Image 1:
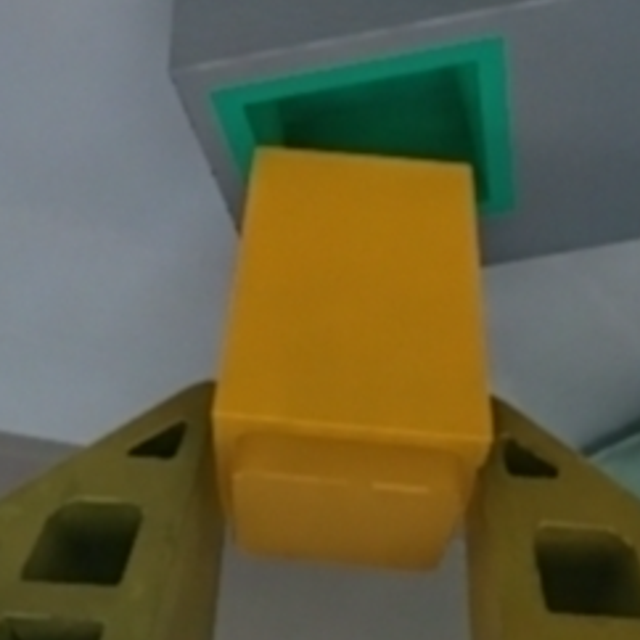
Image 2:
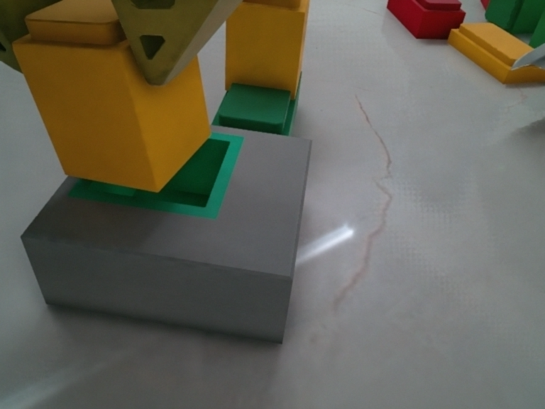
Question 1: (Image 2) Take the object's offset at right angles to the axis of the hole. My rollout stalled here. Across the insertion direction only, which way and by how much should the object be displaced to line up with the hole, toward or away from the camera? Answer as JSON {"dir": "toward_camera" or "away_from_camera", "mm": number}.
{"dir": "away_from_camera", "mm": 4}
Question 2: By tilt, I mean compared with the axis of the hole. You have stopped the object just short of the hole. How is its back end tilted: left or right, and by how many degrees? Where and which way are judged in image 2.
Left, 7.6°
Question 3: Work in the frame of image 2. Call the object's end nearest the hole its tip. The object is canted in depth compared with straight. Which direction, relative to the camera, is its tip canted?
Toward the camera
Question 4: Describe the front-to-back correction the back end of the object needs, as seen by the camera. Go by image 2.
Leaning toward the camera
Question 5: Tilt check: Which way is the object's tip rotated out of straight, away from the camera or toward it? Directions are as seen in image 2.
The tip is rotated 4.9° toward the camera.
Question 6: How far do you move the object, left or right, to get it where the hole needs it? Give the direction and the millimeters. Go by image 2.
7 mm right
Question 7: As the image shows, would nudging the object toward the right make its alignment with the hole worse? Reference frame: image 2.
No
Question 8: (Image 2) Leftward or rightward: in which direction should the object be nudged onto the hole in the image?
Rightward
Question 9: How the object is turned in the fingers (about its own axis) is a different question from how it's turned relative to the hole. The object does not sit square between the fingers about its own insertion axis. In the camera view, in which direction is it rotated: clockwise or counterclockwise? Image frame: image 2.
Clockwise
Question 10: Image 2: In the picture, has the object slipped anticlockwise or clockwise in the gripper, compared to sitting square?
clockwise
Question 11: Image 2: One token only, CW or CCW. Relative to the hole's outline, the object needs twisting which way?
CCW
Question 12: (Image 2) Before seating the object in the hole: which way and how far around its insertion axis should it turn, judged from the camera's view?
counterclockwise 12.9°
